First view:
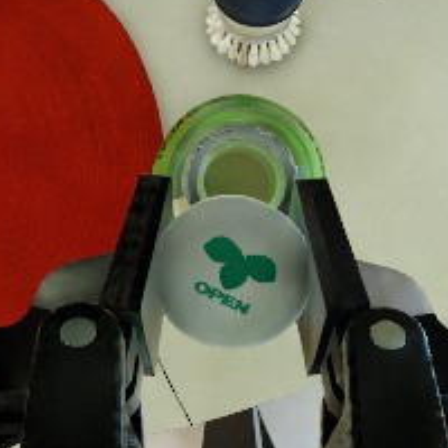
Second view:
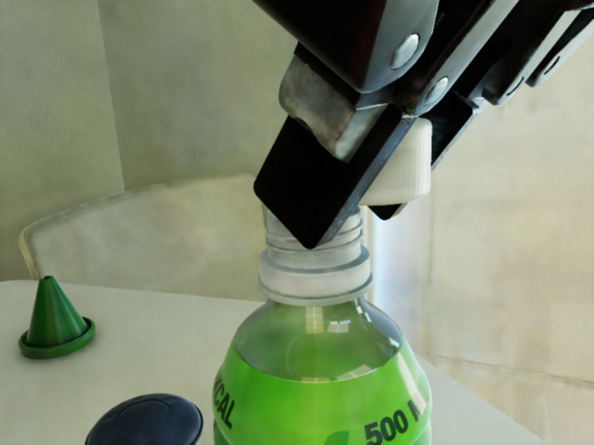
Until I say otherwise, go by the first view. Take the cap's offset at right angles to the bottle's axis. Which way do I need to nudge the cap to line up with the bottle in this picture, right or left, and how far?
Right, 2.4 mm
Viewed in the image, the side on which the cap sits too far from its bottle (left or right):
Left
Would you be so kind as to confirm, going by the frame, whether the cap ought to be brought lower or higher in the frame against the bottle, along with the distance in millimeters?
Higher, 17.7 mm
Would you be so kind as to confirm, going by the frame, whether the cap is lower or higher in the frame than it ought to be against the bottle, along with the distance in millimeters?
Lower, 17.7 mm
